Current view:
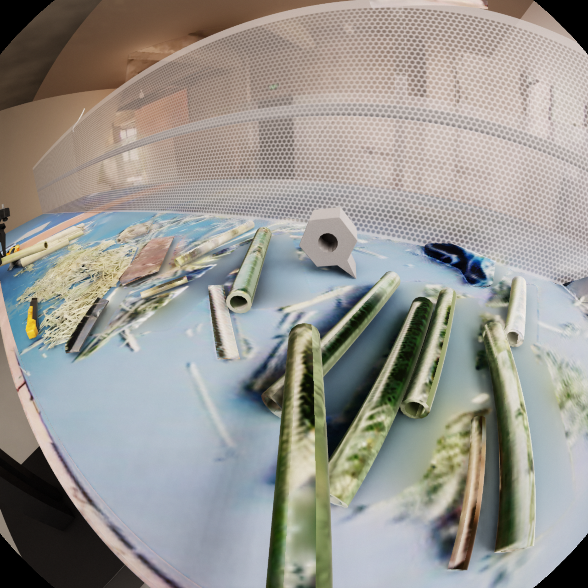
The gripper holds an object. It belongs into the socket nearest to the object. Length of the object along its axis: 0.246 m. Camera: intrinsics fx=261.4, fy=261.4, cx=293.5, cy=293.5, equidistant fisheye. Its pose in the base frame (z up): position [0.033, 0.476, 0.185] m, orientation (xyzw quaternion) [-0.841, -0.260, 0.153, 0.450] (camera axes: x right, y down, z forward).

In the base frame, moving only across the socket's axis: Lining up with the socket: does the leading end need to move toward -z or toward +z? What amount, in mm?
5.1 mm +z
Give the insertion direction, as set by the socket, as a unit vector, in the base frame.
[-0.41, 0.91, 0.00]
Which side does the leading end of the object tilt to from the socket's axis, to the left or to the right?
left
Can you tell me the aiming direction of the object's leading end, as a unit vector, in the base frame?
[-0.54, 0.83, -0.12]
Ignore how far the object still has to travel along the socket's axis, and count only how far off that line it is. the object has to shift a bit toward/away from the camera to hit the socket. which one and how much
toward, 5.7 mm
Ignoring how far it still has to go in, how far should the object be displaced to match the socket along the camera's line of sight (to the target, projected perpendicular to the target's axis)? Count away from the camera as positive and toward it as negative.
-5.7 mm
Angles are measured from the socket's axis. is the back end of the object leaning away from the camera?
no
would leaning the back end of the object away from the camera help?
yes
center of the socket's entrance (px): (327, 243)
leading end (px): (304, 336)
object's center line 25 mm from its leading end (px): (304, 357)
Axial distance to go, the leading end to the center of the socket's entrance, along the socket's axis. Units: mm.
Can't tell exactly at this size: probably 168 to 204 mm. A closer look would help.
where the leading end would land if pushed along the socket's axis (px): (324, 246)
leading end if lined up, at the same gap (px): (310, 332)
